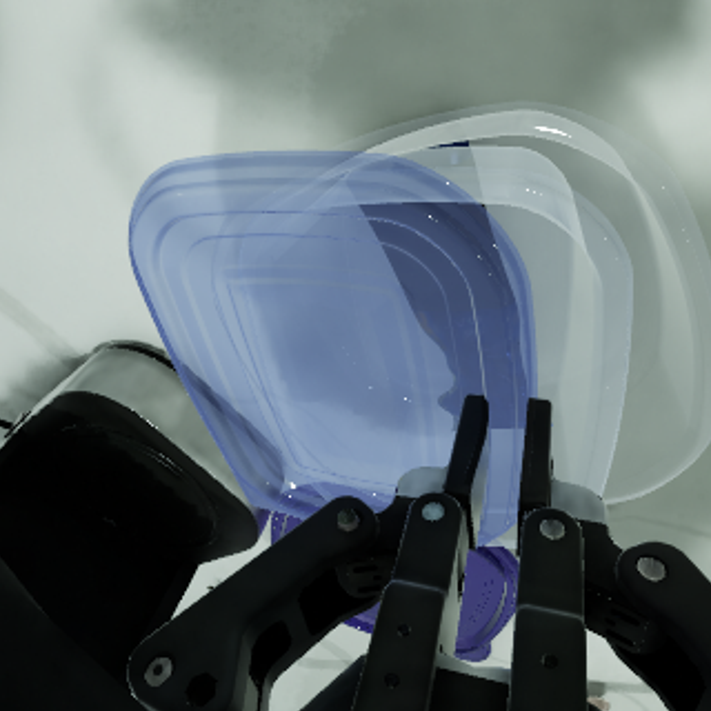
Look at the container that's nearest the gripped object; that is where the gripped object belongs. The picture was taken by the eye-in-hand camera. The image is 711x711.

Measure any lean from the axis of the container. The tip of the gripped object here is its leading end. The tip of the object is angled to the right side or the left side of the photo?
It is angled to the right side.

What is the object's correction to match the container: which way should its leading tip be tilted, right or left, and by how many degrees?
Left, 2 degrees

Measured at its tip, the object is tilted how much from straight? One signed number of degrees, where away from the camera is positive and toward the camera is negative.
-5°

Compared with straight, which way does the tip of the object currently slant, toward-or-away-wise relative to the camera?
Toward the camera

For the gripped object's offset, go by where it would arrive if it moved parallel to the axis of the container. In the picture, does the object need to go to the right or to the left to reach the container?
It needs to go to the right.
